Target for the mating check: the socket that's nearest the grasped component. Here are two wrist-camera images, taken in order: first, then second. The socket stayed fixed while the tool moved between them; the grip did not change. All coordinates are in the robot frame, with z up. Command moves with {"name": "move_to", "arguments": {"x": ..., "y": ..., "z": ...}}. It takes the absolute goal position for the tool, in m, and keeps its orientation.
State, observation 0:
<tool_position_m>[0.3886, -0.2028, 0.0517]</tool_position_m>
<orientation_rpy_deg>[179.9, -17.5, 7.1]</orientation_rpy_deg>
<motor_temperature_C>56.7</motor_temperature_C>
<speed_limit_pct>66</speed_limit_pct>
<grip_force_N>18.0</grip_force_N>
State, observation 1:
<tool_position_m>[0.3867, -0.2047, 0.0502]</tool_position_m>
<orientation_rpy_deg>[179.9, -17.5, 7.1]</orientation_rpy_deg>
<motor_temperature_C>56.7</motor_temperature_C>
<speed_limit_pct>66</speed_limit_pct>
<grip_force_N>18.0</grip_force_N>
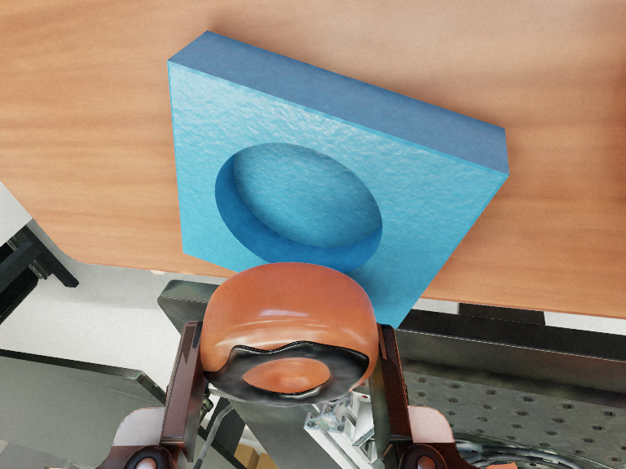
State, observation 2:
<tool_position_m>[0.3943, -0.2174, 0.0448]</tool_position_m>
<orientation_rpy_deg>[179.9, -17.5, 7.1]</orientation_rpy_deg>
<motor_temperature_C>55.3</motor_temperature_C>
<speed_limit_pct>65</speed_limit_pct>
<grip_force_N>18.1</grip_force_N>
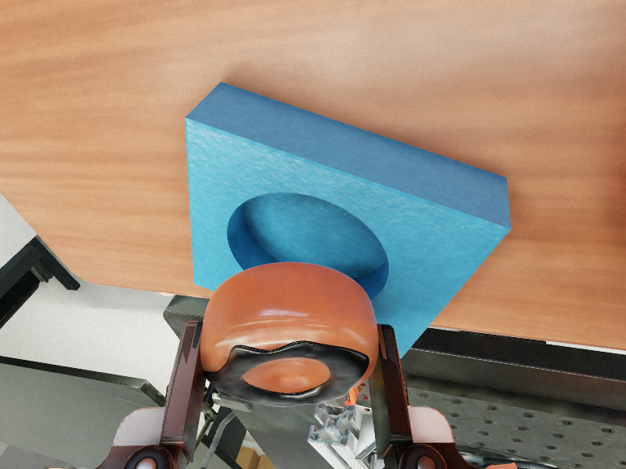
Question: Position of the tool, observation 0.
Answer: [0.3886, -0.2028, 0.0517]

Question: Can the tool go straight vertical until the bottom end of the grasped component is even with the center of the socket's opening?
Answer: {"name": "move_to", "arguments": {"x": 0.3943, "y": -0.2174, "z": 0.0304}}
